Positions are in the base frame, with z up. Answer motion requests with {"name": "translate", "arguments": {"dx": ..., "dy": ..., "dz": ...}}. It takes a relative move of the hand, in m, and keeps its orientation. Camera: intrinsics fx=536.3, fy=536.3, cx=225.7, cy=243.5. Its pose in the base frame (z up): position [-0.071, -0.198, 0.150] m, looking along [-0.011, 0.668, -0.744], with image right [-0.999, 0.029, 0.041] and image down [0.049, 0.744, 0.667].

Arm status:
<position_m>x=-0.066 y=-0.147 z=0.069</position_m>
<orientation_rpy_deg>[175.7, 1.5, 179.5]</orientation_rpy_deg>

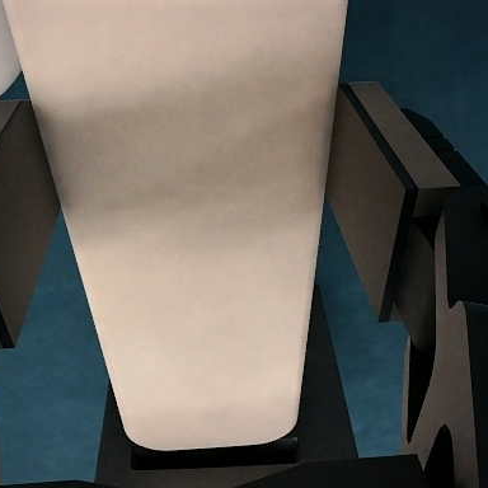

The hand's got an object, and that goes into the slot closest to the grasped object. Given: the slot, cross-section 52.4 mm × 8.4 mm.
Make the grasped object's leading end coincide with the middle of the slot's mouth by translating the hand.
{"name": "translate", "arguments": {"dx": -0.001, "dy": 0.003, "dz": 0.003}}
